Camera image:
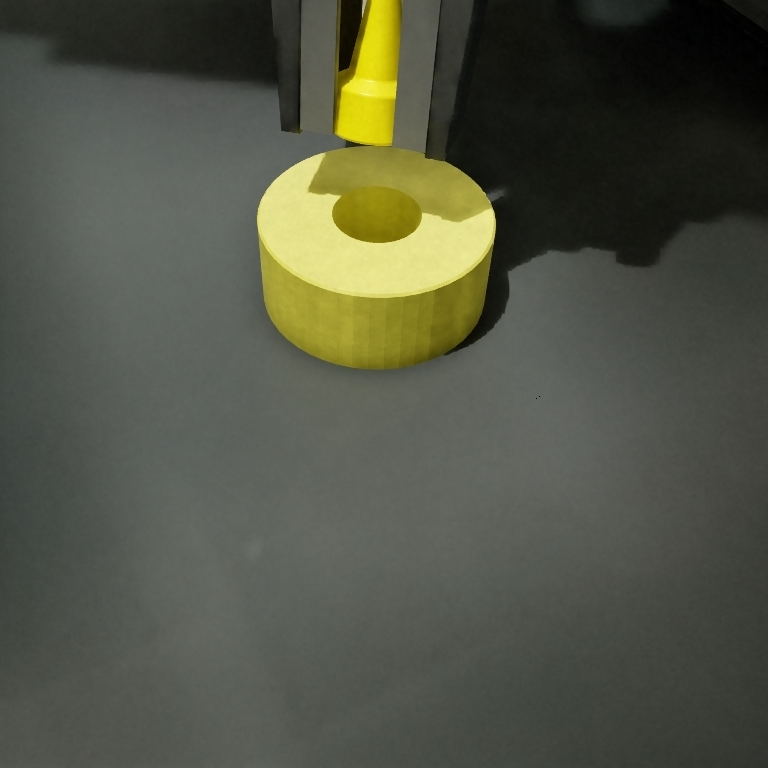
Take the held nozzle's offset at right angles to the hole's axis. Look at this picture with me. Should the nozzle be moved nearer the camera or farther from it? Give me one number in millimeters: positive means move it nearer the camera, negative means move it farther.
+8.8 mm

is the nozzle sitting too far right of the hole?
no

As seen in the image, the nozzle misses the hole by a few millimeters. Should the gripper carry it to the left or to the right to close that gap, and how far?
To the right, 1.5 mm

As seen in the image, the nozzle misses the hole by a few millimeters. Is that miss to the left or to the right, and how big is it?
To the left, 1.5 mm

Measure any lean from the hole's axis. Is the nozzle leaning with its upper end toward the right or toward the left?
Its upper end is leaning toward the right.

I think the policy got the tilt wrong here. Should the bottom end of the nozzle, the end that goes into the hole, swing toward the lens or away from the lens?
away
